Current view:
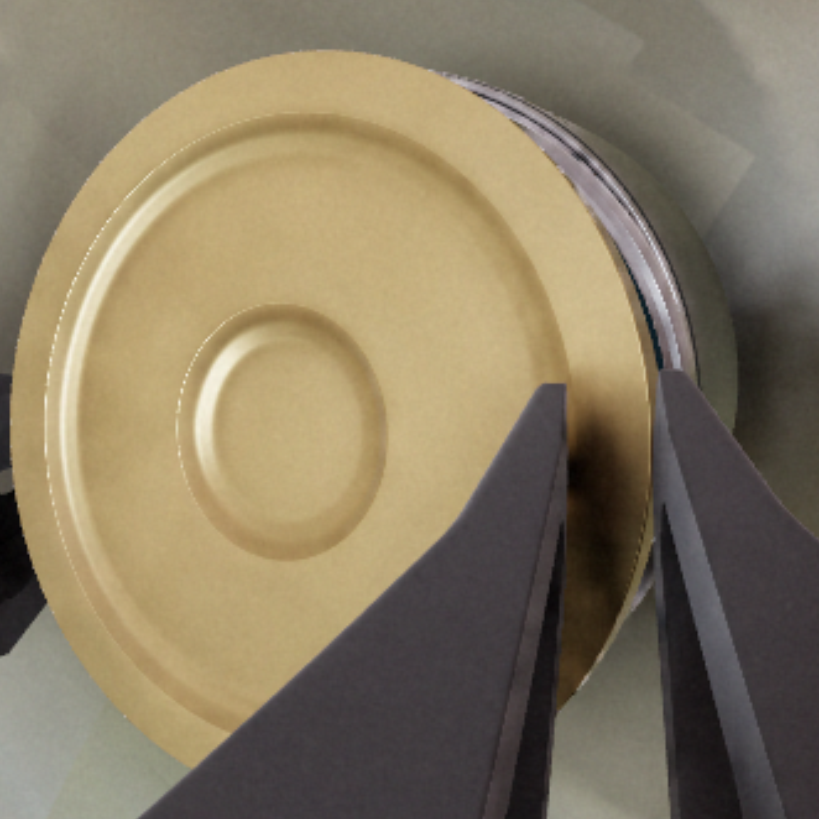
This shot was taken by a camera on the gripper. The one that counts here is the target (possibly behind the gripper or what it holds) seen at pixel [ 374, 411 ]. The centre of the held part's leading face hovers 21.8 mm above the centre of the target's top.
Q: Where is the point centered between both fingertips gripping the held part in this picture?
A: (610, 416)
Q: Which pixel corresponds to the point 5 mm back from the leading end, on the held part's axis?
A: (277, 431)
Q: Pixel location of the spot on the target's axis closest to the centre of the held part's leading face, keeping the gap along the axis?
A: (303, 428)
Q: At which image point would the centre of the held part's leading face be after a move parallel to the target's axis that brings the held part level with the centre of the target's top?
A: (367, 413)
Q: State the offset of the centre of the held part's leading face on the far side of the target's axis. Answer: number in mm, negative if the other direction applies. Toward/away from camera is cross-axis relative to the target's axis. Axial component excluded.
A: 1.3
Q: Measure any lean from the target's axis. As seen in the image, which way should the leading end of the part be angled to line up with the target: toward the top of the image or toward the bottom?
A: top
